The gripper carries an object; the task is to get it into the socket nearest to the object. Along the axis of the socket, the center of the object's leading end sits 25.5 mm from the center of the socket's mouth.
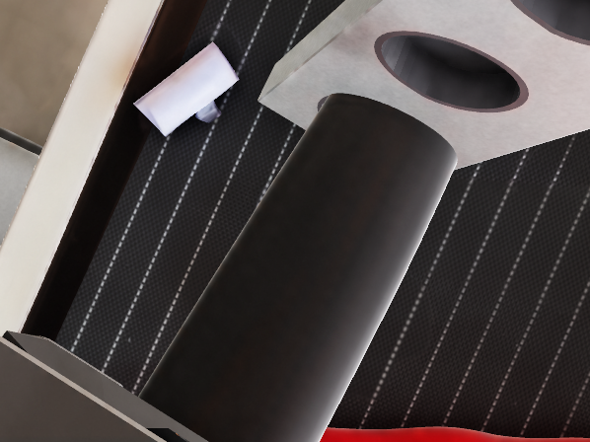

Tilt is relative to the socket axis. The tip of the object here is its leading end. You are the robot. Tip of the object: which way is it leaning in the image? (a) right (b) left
a
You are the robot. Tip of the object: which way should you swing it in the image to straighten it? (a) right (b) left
b
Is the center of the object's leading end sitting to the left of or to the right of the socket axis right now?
left
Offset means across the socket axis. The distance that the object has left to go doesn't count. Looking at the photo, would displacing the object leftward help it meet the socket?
No
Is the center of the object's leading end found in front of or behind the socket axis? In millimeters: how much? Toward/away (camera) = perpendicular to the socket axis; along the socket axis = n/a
1.4 mm behind
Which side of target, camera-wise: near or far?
Far.
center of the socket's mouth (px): (447, 73)
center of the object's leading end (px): (391, 130)
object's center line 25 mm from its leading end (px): (355, 194)
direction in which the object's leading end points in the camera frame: [0.52, -0.79, 0.33]
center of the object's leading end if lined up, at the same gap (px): (424, 138)
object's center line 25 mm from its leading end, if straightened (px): (364, 199)
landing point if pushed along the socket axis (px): (415, 66)
